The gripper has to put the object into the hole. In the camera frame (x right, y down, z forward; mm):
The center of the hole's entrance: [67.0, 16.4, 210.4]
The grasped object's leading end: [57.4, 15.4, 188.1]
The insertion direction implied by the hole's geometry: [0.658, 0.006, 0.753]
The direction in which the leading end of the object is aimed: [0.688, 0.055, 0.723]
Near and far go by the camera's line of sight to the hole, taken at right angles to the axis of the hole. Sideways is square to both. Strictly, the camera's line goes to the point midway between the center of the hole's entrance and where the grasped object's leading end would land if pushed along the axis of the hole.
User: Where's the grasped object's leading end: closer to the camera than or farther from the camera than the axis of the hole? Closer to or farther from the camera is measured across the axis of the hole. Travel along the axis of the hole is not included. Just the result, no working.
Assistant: closer

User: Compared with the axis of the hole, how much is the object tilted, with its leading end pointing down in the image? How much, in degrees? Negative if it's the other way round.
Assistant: 3

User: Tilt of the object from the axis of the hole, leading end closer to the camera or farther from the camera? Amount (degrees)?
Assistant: closer, 2 degrees
